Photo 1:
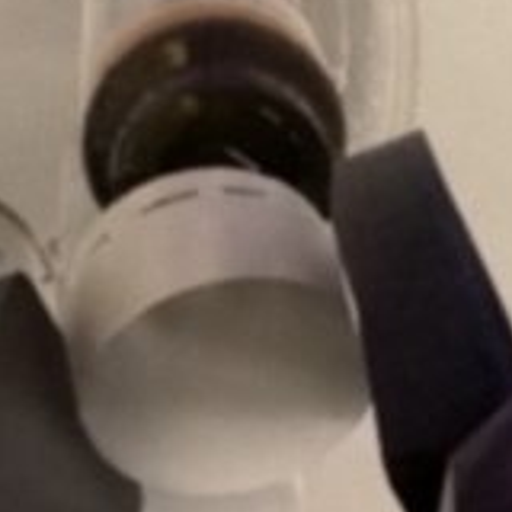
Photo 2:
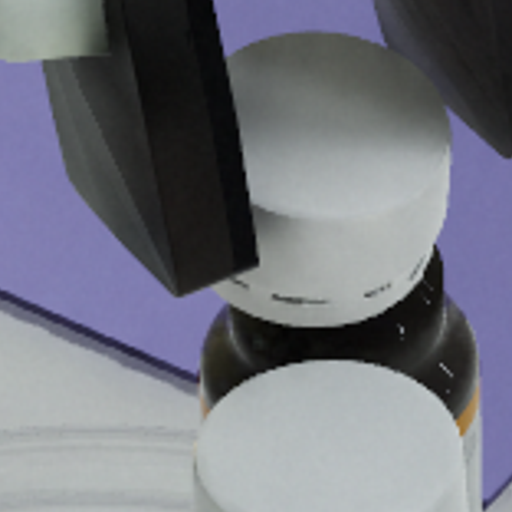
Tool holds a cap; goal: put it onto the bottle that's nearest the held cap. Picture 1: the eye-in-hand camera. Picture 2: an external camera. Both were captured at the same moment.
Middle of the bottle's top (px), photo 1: x=225, y=195
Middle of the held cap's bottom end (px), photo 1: x=202, y=277
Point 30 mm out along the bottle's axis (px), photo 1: x=270, y=413
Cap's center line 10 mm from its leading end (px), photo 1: x=224, y=363
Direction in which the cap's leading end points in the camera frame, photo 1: [-0.13, -0.42, 0.90]
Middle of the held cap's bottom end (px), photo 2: x=307, y=234
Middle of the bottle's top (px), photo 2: x=335, y=273
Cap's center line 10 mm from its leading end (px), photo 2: x=316, y=152
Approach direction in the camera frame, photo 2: [0.13, 0.71, 0.69]
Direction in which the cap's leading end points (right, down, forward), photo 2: [0.04, 0.61, 0.79]
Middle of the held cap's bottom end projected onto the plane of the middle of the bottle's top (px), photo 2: x=310, y=301
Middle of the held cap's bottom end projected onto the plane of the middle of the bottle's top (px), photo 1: x=195, y=232

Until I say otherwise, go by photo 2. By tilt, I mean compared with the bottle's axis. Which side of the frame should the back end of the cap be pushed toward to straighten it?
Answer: Left

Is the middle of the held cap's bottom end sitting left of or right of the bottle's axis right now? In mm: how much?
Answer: Left, 2.2 mm

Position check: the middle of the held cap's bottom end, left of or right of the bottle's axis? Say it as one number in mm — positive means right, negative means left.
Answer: -2.2

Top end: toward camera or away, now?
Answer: toward

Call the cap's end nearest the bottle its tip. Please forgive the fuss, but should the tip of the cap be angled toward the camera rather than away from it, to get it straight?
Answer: Yes

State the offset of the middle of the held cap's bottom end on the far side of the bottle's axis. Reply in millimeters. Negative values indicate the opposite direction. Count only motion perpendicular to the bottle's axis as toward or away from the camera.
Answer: -3.5

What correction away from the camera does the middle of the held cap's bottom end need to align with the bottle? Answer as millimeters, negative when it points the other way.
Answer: 3.5

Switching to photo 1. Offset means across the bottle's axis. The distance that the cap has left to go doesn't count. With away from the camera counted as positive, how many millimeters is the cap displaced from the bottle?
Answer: 2.8 mm

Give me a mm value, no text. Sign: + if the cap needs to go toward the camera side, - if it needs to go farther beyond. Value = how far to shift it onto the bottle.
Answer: 2.8
